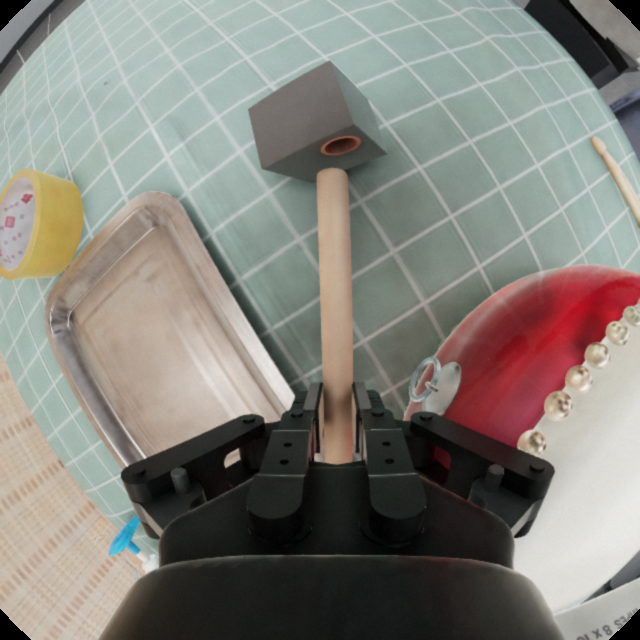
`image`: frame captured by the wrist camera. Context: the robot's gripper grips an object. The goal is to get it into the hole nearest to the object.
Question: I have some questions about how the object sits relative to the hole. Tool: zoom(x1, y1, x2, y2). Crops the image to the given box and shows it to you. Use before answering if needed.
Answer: zoom(240, 80, 410, 250)
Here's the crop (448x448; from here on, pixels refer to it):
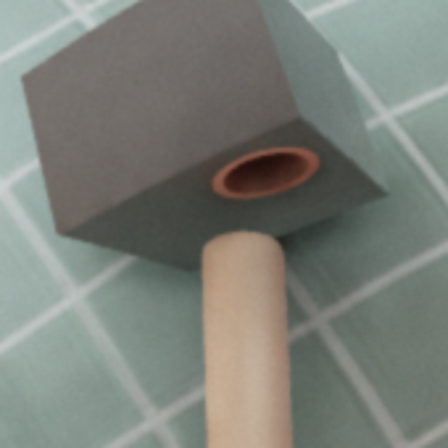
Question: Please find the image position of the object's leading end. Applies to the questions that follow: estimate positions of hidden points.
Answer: (242, 240)
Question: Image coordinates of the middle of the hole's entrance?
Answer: (266, 174)
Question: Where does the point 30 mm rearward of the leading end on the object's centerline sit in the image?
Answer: (248, 389)
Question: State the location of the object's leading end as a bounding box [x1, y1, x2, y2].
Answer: [204, 227, 279, 253]
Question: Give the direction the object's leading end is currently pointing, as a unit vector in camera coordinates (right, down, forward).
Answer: [-0.03, -0.99, -0.13]
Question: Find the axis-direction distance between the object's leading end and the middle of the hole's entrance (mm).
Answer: 10.7 mm
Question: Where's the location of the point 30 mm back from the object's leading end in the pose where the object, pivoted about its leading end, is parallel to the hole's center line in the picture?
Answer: (282, 385)
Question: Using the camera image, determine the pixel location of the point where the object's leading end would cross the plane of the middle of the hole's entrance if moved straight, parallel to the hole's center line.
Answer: (228, 193)
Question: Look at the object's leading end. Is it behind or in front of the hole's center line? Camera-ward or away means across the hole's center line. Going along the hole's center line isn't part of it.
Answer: Behind
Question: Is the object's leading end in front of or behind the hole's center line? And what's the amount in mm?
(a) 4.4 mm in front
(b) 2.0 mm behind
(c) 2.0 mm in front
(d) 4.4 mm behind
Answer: d
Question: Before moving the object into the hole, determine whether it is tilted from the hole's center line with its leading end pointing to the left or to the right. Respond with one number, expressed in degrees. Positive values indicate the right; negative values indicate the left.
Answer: 12
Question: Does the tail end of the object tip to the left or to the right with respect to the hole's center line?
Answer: Left
